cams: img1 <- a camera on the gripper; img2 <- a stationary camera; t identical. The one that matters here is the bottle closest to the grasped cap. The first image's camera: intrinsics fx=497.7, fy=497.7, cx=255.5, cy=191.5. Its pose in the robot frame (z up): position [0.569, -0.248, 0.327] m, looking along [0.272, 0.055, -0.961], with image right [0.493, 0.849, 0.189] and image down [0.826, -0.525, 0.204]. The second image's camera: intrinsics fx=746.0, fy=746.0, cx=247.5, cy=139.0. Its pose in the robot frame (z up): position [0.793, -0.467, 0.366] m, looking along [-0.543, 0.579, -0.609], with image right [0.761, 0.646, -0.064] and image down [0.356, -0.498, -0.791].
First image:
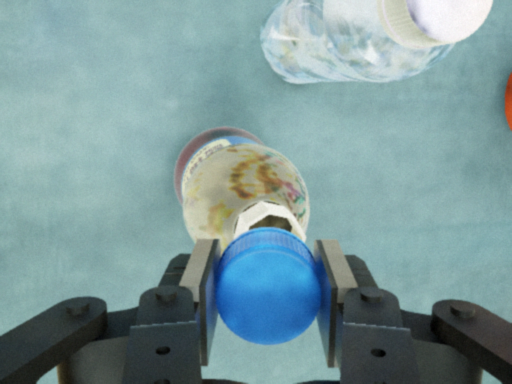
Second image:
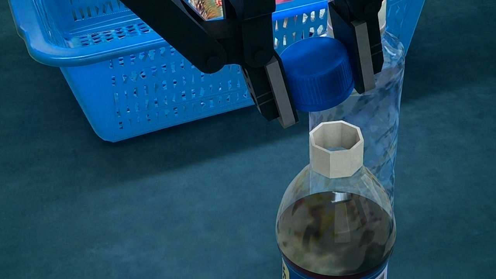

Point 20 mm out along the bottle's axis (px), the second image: [336, 100]

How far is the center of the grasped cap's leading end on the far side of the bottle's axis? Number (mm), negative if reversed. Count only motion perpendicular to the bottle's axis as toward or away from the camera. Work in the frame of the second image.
-4

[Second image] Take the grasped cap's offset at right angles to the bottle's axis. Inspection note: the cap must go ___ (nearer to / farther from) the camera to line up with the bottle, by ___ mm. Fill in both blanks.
Farther from, 4 mm
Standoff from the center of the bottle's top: 29 mm

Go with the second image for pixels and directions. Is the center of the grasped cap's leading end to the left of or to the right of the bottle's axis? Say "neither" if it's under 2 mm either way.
Left
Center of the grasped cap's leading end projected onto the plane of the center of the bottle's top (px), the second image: [319, 141]
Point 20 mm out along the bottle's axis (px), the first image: [286, 261]
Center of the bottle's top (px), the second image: [336, 136]
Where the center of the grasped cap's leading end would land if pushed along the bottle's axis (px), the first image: [250, 245]
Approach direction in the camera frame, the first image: [-0.19, -0.20, 0.96]
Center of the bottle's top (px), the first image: [273, 243]
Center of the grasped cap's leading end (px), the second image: [319, 89]
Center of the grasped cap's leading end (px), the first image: [267, 274]

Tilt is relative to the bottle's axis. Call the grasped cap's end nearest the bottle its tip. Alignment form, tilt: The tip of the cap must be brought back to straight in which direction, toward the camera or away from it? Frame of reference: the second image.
The tip must be brought back 4° toward the camera.

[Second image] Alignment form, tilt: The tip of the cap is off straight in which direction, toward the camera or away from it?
The tip is off straight by 4° away from the camera.
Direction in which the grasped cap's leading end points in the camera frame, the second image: [0.25, 0.73, 0.63]

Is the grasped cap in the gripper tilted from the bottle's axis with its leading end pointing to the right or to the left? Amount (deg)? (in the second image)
Right, 10 degrees

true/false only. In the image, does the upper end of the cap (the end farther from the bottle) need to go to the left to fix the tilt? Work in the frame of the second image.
false
